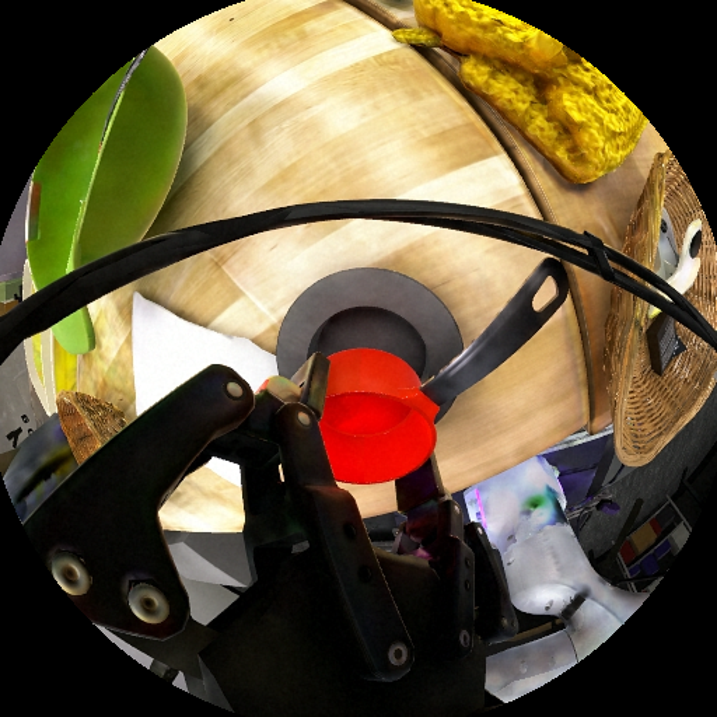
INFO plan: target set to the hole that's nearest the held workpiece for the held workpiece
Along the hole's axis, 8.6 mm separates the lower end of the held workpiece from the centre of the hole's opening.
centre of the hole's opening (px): [366, 368]
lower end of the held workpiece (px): [362, 398]
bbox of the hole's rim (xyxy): [307, 306, 429, 421]
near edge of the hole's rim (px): [384, 308]
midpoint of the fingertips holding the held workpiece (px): [365, 408]
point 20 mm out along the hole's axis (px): [361, 385]
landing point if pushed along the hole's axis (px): [364, 390]
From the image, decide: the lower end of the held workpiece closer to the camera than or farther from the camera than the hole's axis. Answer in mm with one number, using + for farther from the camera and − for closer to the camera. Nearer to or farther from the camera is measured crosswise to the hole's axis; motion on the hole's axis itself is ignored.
+12.3
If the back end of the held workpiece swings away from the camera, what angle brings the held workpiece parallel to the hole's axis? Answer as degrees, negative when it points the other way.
-11
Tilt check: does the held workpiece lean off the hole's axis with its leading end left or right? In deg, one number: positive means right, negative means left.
-10
